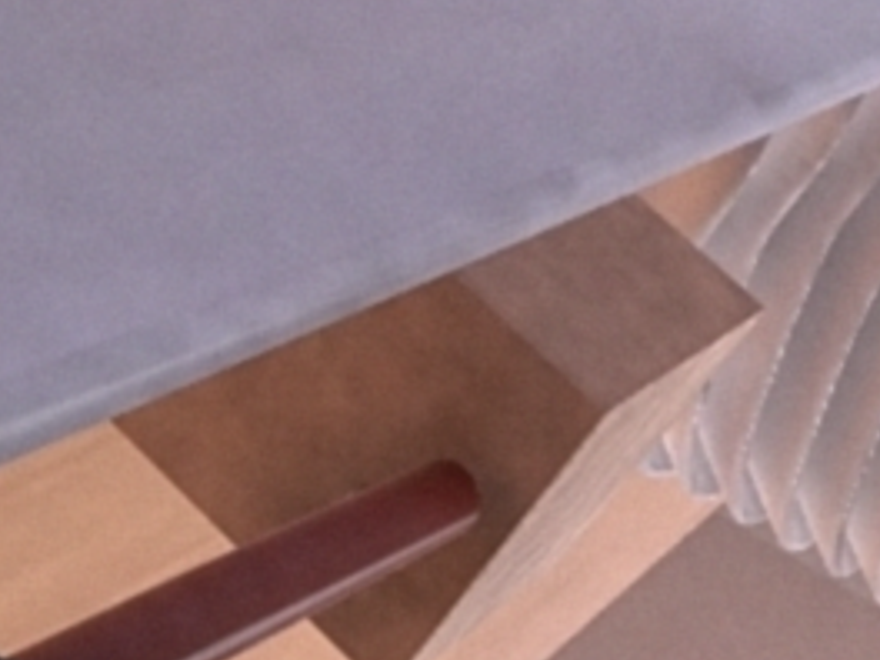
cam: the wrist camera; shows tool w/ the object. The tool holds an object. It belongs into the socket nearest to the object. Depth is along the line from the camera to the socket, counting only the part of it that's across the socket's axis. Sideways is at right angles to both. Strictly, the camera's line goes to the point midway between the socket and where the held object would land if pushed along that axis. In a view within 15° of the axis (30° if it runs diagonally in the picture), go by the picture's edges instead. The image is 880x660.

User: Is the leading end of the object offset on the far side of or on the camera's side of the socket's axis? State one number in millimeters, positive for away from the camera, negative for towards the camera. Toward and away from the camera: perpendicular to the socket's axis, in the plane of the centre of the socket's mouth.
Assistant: -9

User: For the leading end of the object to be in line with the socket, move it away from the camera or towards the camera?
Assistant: Away

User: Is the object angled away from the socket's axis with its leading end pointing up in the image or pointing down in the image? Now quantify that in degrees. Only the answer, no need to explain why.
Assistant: Down, 3°

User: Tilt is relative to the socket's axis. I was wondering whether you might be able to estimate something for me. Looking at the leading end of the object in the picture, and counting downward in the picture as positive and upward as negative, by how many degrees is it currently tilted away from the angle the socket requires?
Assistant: +3°

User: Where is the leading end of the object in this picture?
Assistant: (445, 496)

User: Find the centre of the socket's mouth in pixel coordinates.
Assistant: (378, 527)

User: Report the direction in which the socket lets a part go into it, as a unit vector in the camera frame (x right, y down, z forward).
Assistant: [0.43, -0.13, 0.89]

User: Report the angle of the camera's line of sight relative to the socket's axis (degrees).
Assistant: 34°

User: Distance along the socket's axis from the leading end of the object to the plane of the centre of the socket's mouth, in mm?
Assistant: 2 mm

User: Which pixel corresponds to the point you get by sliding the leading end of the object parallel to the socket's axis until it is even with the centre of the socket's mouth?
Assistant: (458, 488)
